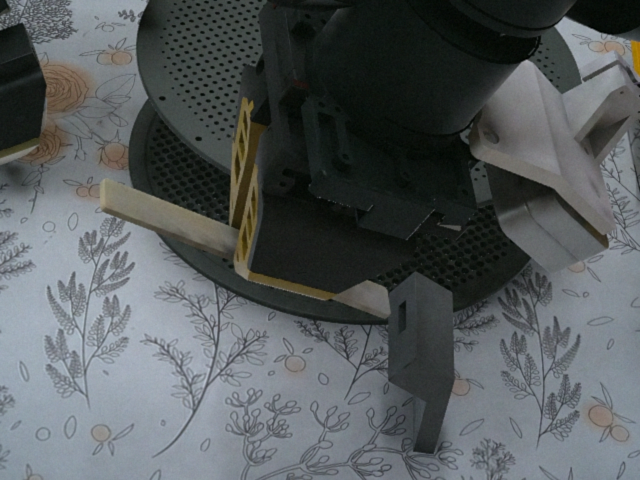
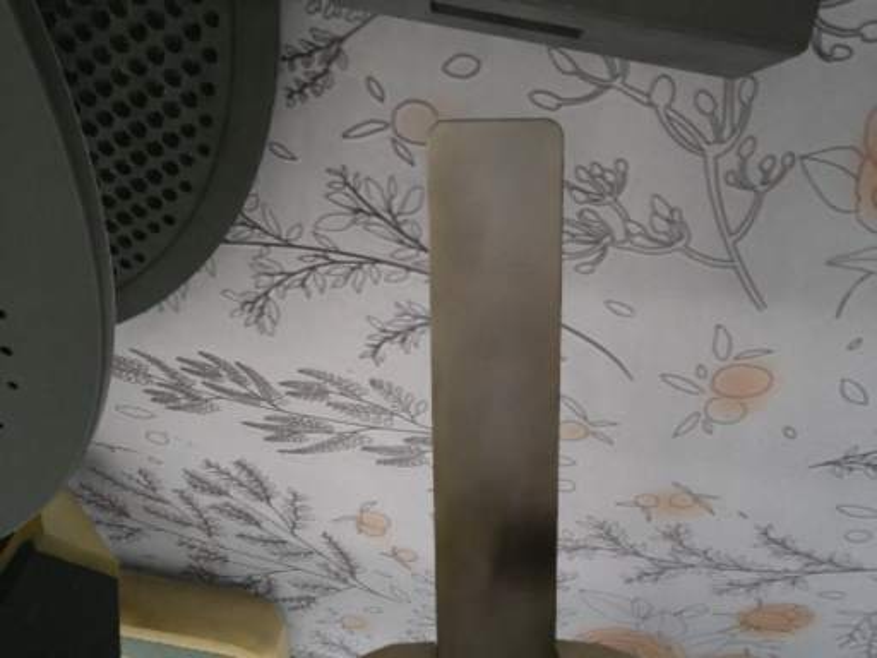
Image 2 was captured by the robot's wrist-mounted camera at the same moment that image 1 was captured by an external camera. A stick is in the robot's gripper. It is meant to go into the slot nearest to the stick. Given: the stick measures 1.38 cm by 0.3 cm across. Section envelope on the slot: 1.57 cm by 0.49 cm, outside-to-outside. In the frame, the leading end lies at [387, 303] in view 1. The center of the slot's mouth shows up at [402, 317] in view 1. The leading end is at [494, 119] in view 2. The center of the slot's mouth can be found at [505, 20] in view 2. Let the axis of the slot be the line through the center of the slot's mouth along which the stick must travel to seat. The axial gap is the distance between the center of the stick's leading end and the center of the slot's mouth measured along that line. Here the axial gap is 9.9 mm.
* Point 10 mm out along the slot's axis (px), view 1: [382, 306]
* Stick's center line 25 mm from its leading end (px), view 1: [337, 284]
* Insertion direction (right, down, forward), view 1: [0.79, 0.46, 0.41]
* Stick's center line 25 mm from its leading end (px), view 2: [494, 360]
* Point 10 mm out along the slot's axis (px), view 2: [486, 121]
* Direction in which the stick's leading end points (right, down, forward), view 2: [-0.02, -0.98, -0.20]
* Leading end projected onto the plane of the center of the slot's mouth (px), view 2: [514, 16]
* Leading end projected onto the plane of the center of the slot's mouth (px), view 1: [406, 314]

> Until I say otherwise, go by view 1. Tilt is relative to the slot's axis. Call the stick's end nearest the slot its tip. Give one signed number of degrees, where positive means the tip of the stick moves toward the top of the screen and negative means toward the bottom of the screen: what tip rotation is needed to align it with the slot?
-7

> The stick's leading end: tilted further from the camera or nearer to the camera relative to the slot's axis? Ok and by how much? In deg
9 degrees further

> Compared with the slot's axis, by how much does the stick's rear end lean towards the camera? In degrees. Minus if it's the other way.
9

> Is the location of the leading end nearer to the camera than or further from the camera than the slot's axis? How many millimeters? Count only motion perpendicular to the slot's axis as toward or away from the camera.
2.3 mm nearer

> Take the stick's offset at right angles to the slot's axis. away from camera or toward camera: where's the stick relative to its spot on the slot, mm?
toward camera, 2.3 mm

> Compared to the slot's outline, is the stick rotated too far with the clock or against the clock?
with

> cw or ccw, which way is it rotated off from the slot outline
cw

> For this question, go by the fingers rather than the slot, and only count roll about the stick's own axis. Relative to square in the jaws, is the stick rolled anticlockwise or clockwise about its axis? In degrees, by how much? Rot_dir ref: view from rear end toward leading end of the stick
1 degree clockwise
